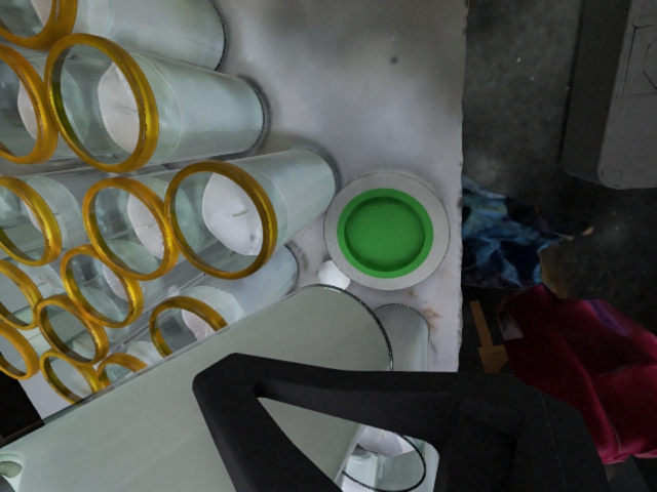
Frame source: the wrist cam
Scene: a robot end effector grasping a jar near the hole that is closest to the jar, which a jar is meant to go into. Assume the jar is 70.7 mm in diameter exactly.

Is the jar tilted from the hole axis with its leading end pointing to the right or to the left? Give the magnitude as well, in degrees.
15 degrees right
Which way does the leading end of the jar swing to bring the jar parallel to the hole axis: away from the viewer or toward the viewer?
toward
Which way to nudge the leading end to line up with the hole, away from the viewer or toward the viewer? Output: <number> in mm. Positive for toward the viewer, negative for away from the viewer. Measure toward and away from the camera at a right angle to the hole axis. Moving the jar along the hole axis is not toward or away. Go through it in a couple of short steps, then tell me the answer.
Leading end at (329, 347), hole at (382, 235)
Gap along the axis ≈ 130.8 mm
Pushed straight in, it lands at (368, 254)
Its miss has a component of 22.3 px away from the viewer
Scale that way ≈ 1.01 px/mm
Offset = 22.3 / 1.01 = 22.1 mm
Final answer: 22.1
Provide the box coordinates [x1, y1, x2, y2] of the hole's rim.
[344, 196, 424, 271]
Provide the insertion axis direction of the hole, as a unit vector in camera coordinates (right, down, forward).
[0.28, -0.36, 0.89]
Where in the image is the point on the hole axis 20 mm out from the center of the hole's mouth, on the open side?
(380, 243)
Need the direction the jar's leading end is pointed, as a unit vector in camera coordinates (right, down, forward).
[0.48, -0.16, 0.86]
